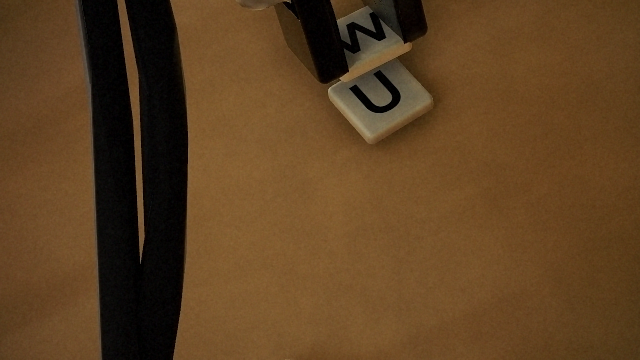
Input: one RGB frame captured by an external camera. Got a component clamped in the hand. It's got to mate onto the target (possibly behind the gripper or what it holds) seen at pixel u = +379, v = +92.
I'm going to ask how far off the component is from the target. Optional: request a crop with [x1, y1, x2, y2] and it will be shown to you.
[250, 0, 490, 240]
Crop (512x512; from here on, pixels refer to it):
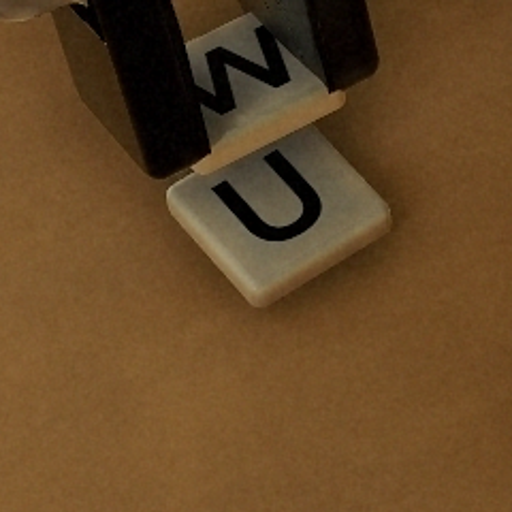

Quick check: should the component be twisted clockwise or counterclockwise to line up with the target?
counterclockwise

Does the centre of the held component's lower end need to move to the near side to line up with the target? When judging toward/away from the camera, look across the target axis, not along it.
yes

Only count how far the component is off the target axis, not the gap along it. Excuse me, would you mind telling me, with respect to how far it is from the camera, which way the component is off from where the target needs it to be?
Too far from the camera

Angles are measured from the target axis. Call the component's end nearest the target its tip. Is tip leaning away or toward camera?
toward

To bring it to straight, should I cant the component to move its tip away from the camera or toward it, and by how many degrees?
Tip away from the camera, 13°

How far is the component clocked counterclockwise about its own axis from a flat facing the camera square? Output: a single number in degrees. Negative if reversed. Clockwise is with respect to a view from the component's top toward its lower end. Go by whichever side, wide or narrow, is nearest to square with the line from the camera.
16
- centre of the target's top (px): (276, 197)
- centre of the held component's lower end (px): (239, 103)
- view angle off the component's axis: 53°
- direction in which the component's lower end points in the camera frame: [0.24, 0.72, 0.65]
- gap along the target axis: 7.2 mm
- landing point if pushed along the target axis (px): (245, 143)
